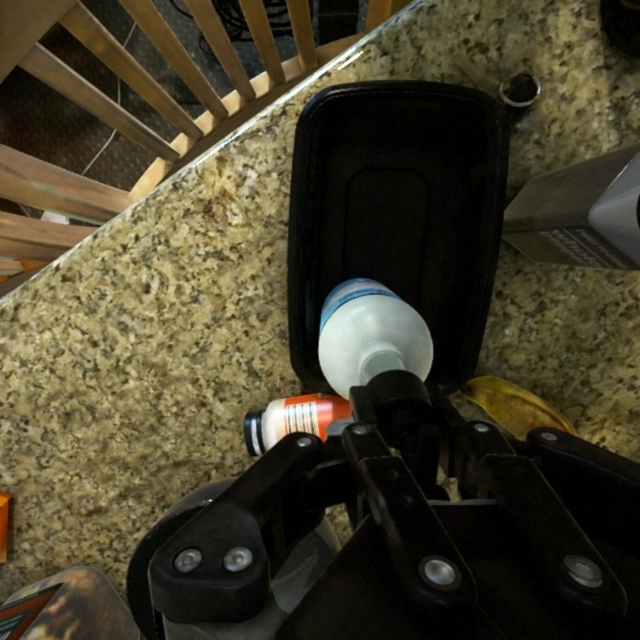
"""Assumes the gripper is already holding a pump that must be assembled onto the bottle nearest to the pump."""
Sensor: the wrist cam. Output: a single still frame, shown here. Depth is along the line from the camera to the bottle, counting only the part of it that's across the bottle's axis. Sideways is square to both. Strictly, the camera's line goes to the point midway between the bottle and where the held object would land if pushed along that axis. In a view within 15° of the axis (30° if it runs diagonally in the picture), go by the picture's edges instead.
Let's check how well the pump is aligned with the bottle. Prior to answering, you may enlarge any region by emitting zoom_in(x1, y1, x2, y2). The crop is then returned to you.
zoom_in(320, 330, 510, 520)
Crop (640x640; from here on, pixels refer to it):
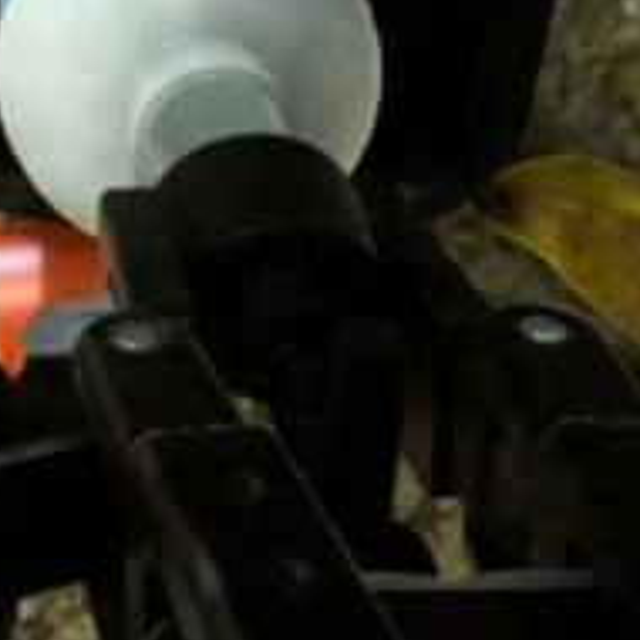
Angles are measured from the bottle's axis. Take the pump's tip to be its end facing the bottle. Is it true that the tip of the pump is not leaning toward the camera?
No
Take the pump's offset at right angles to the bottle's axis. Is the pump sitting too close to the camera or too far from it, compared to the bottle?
Too far
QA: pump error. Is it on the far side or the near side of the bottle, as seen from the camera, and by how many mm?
Far side, 4 mm
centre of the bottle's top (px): [217, 145]
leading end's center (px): [248, 215]
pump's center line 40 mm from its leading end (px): [319, 466]
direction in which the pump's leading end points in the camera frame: [-0.01, -0.48, 0.88]
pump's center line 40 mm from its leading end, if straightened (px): [319, 371]
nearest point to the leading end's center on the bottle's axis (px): [237, 190]
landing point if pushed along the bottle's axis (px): [227, 168]
